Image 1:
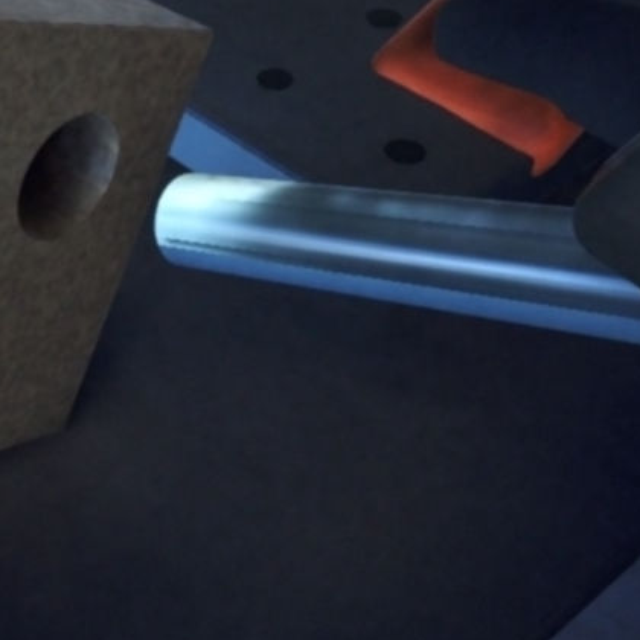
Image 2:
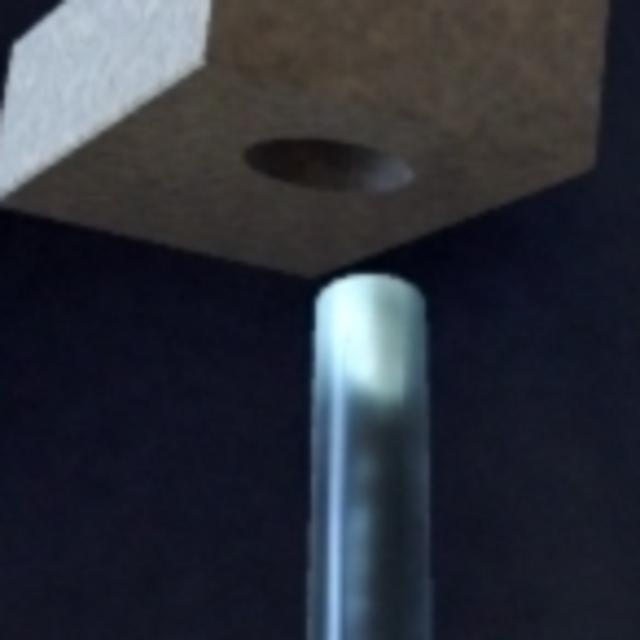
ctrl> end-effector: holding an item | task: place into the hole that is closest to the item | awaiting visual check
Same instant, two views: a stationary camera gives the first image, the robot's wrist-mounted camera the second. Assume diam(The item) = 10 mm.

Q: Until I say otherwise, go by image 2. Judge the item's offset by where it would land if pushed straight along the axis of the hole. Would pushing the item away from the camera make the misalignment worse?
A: Yes
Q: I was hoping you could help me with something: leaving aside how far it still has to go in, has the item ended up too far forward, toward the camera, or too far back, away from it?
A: back
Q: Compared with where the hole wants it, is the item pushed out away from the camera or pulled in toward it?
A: Pushed out
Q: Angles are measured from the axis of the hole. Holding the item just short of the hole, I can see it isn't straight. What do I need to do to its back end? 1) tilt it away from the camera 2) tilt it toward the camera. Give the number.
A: 1
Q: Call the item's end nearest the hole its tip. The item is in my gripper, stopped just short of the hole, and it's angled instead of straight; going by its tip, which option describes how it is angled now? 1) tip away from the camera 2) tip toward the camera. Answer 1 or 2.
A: 1
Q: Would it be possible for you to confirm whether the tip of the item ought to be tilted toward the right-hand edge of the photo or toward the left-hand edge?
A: It ought to be tilted toward the right-hand edge.
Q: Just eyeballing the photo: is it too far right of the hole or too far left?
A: It's too far right.
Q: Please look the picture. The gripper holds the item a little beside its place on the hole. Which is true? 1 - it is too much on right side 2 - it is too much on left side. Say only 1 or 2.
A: 1
